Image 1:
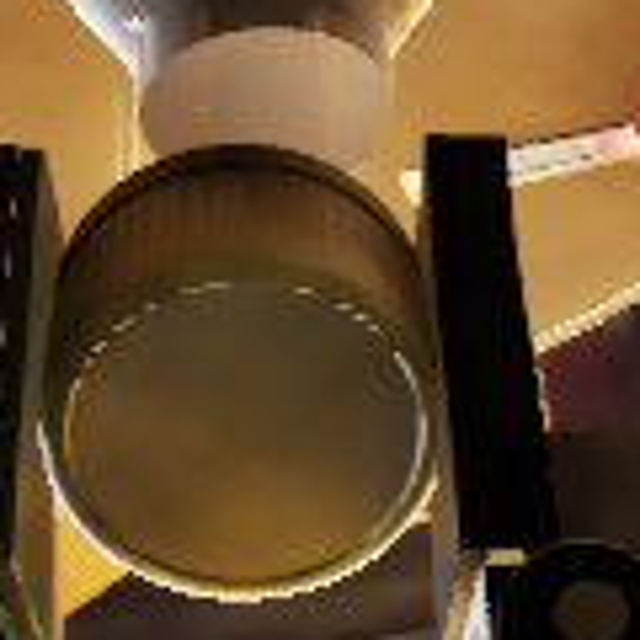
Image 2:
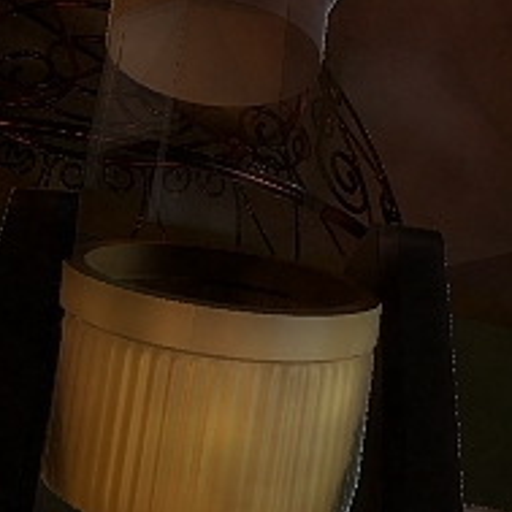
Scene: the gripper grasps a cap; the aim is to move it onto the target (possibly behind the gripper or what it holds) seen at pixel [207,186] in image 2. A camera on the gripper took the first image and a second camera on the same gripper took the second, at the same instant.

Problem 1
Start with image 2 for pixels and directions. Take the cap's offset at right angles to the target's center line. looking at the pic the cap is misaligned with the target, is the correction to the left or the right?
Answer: to the left

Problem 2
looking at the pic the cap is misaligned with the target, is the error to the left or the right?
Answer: to the right

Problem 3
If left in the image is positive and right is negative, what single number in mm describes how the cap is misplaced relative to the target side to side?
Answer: -2.6 mm

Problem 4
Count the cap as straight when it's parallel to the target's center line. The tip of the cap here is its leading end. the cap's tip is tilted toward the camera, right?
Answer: yes

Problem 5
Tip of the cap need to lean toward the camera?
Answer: No

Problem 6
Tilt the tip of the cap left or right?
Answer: Left
